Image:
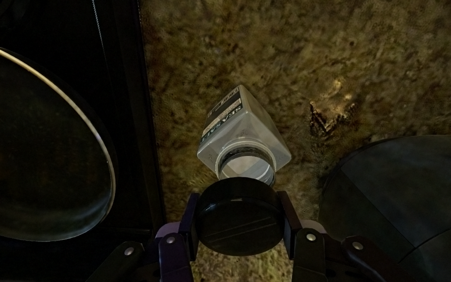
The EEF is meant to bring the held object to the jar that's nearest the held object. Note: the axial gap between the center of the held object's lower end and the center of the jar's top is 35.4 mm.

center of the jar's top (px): (247, 179)
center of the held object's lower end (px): (238, 206)
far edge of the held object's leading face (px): (241, 230)
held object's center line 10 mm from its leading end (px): (239, 219)
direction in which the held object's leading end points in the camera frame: [0.02, -0.53, 0.85]
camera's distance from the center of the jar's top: 17.3 cm
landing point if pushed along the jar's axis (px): (237, 175)
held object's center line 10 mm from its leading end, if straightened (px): (239, 218)
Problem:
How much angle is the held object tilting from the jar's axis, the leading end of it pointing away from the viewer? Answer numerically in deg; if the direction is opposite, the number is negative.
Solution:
-5
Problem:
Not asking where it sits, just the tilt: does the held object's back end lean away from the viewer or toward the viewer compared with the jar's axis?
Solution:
away
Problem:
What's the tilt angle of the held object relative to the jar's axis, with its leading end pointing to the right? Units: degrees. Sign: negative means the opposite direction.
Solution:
1
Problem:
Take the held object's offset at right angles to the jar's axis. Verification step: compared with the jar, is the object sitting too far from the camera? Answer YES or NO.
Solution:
NO
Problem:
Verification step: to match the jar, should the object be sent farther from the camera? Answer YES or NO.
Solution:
YES
